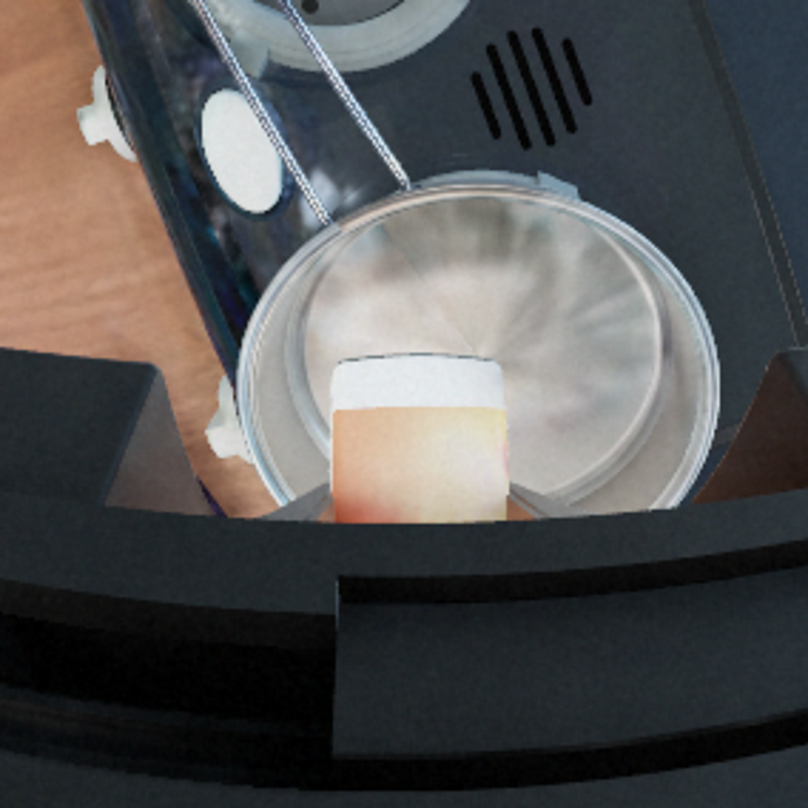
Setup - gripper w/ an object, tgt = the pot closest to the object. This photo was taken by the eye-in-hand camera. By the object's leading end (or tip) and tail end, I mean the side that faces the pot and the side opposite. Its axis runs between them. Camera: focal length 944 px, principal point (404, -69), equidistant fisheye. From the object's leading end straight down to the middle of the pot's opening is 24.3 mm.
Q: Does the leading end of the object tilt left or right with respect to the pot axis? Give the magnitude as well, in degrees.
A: left, 8 deg

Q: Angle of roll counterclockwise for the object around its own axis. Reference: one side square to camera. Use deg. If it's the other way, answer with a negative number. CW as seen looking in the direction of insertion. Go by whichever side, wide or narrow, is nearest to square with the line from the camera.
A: -2

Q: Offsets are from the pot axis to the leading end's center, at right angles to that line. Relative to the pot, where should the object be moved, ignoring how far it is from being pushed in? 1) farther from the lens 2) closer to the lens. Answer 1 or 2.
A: 2

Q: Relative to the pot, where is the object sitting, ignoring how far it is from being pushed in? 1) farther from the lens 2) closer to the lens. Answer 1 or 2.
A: 1

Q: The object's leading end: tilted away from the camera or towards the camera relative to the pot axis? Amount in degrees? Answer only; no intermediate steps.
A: towards, 10 deg

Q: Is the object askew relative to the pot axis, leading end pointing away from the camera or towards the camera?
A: towards

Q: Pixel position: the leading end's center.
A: (415, 477)

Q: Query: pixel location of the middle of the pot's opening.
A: (478, 416)

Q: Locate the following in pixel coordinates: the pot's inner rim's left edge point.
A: (251, 385)

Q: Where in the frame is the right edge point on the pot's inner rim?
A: (704, 428)

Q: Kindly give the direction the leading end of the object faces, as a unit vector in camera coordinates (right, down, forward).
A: [-0.02, -0.16, 0.99]

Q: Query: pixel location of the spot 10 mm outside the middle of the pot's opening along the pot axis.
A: (476, 439)

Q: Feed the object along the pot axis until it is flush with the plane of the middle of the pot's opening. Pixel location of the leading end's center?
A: (426, 417)

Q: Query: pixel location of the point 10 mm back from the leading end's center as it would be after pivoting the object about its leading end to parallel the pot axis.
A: (409, 507)

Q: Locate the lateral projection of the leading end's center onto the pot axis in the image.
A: (474, 476)
